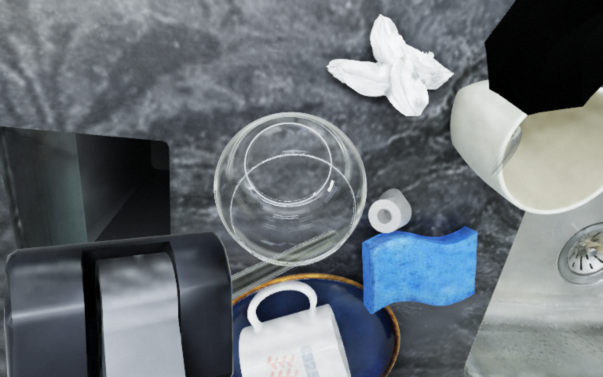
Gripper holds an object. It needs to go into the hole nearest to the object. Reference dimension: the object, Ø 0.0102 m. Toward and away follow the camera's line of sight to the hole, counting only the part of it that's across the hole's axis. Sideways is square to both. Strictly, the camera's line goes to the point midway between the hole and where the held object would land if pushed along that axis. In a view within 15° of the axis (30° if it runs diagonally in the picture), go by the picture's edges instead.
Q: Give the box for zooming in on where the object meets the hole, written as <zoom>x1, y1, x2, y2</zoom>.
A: <zoom>270, 150, 400, 280</zoom>
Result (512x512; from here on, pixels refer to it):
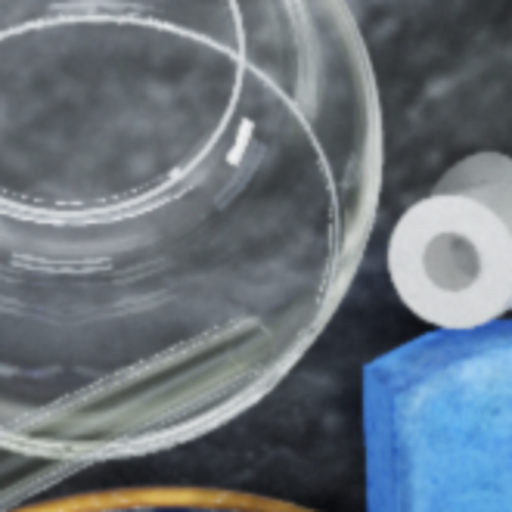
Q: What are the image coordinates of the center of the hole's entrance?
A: x=451, y=261
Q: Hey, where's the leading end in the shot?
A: x=251, y=343
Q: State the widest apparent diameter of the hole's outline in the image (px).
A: 61 px
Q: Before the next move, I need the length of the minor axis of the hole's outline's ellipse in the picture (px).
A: 56 px
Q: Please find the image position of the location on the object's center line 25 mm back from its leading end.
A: x=182, y=378
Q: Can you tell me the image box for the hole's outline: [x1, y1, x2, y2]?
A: [422, 231, 480, 291]
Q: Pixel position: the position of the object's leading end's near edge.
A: x=275, y=334
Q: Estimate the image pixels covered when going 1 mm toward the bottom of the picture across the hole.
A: 4.5
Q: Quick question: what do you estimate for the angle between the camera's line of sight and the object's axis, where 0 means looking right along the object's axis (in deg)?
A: 30°
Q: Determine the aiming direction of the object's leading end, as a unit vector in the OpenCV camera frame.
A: [0.52, -0.12, 0.85]
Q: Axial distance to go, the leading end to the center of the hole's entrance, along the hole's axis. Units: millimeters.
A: 94 mm
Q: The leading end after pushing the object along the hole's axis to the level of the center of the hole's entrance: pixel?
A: x=444, y=264
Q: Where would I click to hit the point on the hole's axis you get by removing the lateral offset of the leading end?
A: x=260, y=340
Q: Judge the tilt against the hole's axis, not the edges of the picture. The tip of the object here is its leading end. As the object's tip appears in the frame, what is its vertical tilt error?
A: Tip tilted up
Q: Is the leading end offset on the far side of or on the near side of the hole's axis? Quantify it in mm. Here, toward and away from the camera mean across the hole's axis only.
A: Far side, 2 mm
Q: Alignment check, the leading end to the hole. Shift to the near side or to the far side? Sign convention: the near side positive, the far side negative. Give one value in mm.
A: 2
